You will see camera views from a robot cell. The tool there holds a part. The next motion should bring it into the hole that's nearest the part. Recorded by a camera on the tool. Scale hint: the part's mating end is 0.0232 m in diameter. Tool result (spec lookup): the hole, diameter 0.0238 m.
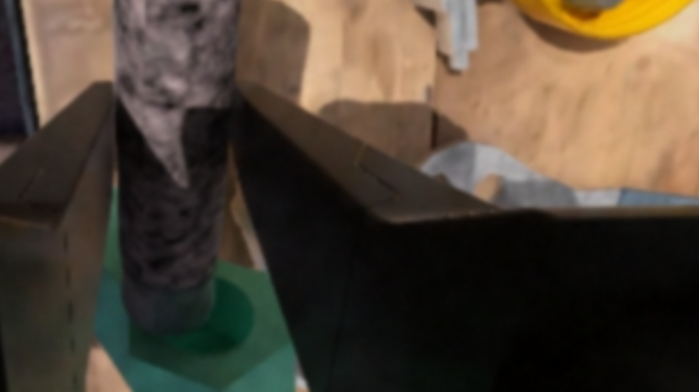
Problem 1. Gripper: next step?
Swing the part's rear end 5° left and 7° away from the camera, pivoting on its leading end. Move the part 8.4 mm right and 2.9 mm towards the camera. Then push it straight in.
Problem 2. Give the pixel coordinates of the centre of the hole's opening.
[203, 311]
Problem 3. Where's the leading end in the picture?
[167, 296]
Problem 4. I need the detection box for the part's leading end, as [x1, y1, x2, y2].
[121, 259, 214, 339]
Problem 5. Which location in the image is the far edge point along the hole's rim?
[199, 275]
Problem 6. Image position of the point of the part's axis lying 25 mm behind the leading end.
[169, 216]
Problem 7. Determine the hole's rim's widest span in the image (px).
100
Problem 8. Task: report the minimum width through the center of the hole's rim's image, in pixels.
79
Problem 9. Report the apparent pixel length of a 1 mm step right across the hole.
4.2
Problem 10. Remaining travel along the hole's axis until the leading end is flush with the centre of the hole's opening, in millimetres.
2.3 mm
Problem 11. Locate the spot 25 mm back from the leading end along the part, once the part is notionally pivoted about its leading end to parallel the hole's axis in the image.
[158, 207]
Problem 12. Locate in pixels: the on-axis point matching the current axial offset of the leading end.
[203, 303]
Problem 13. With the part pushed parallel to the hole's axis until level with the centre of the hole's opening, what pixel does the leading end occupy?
[167, 303]
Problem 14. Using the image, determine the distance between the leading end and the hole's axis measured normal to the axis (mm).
8.9
